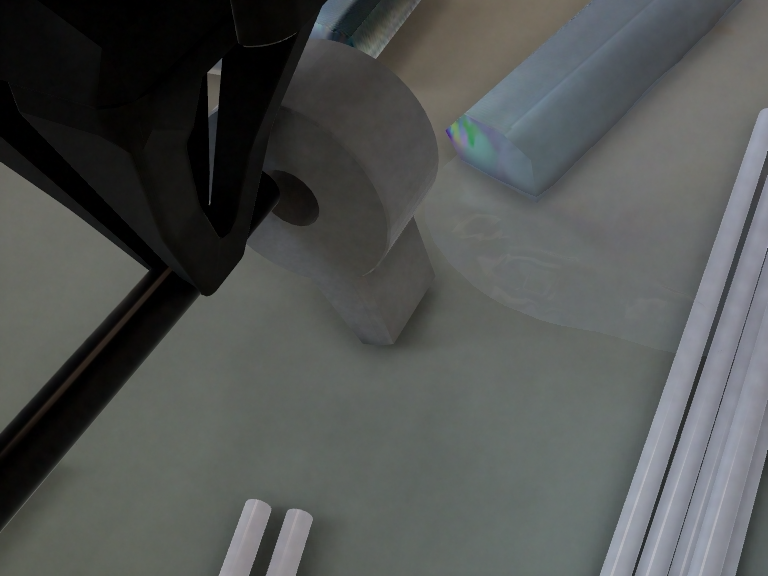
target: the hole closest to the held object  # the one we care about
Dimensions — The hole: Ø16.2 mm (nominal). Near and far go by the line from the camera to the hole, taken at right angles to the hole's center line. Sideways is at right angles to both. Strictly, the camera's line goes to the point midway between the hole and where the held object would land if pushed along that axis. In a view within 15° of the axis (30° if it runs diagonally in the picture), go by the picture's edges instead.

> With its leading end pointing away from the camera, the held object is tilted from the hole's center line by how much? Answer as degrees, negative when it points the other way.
+1

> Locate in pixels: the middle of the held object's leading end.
[259, 187]

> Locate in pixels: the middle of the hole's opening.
[288, 198]

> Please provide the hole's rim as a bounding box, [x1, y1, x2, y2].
[258, 169, 319, 226]

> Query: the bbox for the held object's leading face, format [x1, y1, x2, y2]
[238, 167, 280, 206]

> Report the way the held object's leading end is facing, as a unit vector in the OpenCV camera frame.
[0.44, -0.66, 0.61]

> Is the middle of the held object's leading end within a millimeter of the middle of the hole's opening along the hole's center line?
Yes

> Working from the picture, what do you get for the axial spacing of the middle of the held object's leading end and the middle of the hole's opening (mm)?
0.3

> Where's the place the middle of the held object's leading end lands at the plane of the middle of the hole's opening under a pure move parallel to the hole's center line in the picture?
[259, 186]
